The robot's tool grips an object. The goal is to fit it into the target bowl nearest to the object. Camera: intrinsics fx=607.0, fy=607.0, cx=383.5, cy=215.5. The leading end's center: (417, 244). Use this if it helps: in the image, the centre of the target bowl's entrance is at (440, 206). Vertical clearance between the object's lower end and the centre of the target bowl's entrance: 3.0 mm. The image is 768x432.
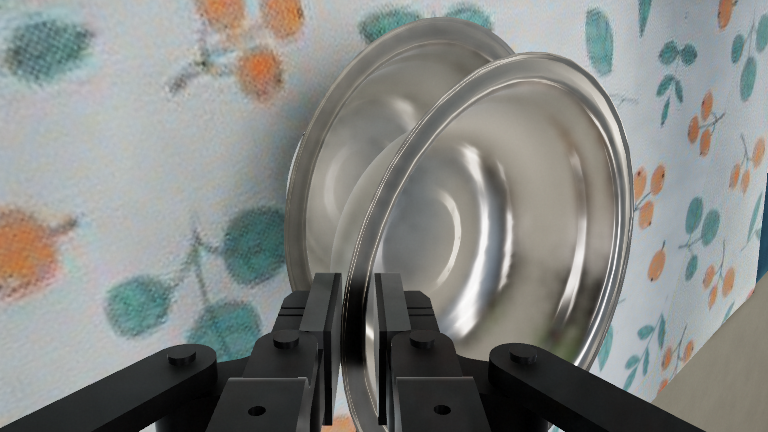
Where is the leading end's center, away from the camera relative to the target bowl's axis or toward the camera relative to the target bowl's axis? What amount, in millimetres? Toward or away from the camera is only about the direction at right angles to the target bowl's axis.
toward, 8.9 mm
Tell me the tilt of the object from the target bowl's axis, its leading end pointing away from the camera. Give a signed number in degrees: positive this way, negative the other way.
-0.1
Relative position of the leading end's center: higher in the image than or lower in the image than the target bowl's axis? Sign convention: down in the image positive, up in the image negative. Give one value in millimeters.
15.8
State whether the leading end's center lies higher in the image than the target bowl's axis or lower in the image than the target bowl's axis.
lower
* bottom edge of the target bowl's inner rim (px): (391, 360)
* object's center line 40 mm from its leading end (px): (506, 276)
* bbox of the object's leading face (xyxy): [336, 145, 483, 340]
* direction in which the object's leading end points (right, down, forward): [-0.65, -0.21, 0.73]
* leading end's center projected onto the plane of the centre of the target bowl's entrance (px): (411, 242)
